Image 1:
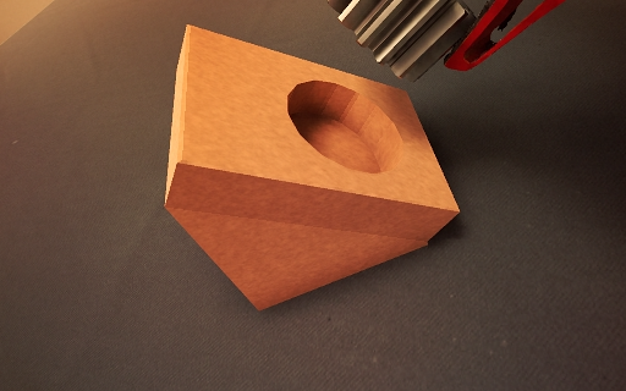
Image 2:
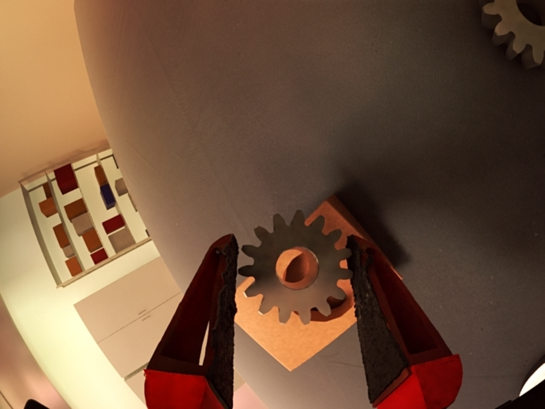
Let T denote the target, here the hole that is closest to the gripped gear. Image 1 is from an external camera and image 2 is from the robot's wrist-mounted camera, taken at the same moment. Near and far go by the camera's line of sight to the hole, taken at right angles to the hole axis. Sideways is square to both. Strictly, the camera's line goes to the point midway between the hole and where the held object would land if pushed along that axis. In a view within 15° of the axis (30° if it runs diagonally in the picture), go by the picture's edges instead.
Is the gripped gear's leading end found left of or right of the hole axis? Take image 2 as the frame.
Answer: left

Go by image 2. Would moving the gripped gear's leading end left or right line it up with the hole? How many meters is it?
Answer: right, 0.0157 m

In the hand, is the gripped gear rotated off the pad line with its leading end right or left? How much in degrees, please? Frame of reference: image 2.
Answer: right, 0.1°

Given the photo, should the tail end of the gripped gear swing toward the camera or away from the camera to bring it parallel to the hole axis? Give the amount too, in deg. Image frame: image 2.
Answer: away, 13.6°

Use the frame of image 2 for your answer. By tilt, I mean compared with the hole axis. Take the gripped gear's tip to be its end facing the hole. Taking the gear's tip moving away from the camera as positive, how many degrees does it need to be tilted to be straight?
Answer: -13.6°

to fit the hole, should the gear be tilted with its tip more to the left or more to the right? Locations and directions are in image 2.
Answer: right

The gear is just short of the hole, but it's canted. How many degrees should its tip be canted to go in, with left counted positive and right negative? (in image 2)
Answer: -8.0°

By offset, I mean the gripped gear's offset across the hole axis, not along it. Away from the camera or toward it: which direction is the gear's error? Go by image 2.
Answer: Toward the camera.

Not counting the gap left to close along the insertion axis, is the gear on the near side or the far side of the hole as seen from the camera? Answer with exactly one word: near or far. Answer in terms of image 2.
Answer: near

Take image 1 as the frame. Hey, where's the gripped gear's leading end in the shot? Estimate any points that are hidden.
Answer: (372, 34)

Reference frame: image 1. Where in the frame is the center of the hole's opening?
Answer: (347, 123)

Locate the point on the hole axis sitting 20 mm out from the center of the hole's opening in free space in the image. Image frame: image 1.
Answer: (378, 75)

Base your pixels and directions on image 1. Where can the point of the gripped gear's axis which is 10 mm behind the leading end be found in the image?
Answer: (394, 10)

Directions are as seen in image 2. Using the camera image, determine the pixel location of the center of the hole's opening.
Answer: (320, 286)

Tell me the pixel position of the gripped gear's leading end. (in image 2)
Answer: (292, 266)

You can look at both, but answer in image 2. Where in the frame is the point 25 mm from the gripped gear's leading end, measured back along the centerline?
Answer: (297, 268)

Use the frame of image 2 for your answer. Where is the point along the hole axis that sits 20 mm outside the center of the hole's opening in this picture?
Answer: (320, 299)

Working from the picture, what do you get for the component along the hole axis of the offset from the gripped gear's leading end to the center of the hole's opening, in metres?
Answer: 0.0217 m

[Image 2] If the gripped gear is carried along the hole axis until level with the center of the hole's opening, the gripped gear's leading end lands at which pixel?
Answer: (297, 256)

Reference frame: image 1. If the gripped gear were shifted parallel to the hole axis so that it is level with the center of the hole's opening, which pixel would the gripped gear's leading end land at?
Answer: (342, 86)

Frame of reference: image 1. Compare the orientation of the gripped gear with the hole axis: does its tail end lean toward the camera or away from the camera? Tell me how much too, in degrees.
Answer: away, 8.9°

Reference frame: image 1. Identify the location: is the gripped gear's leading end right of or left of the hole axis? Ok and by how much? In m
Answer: left, 0.0081 m

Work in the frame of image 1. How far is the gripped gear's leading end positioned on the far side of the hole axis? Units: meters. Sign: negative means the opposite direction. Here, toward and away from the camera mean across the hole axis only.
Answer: 0.0196
